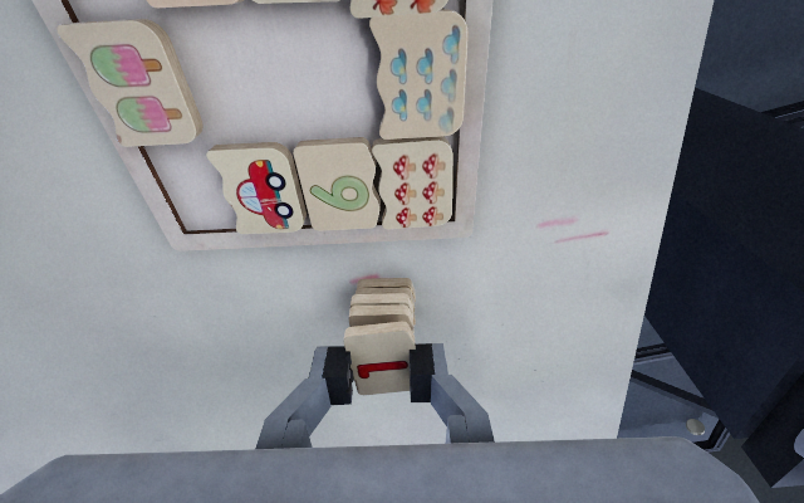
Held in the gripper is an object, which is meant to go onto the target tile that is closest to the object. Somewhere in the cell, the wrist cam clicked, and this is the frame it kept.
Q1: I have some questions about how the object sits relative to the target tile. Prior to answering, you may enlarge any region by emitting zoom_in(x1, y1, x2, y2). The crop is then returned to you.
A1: zoom_in(340, 240, 470, 370)
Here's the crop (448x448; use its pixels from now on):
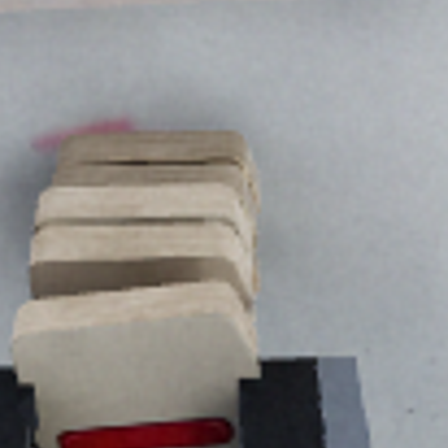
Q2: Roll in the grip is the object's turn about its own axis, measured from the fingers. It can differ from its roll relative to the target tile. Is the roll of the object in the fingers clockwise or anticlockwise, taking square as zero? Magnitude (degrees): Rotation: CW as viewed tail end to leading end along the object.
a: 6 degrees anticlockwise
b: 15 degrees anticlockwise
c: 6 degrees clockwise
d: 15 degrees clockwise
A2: a
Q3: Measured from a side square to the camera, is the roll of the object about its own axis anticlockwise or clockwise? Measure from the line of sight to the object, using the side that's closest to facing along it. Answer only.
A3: anticlockwise
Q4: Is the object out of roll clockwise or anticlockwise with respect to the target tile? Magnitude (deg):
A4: anticlockwise, 6 degrees
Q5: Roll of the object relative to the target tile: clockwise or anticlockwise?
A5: anticlockwise
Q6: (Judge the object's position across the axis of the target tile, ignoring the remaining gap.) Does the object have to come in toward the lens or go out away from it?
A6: out
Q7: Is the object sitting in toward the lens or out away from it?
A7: in
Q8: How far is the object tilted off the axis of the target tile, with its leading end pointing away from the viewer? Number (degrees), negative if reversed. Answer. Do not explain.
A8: 8
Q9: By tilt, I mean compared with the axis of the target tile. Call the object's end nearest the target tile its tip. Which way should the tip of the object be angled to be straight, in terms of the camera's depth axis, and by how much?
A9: Toward the camera, 8°
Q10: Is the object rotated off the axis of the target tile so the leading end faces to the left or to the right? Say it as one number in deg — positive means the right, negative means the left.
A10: 0
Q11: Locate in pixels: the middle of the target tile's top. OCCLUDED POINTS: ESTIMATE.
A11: (146, 349)
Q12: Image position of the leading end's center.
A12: (151, 396)
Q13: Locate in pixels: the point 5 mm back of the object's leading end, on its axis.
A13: (151, 427)
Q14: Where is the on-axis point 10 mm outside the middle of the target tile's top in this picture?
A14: (143, 414)
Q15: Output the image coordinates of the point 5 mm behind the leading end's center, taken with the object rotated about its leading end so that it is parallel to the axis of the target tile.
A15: (150, 430)
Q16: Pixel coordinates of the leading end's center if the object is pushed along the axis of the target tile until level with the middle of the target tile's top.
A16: (154, 332)
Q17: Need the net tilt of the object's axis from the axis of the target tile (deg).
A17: 8 degrees
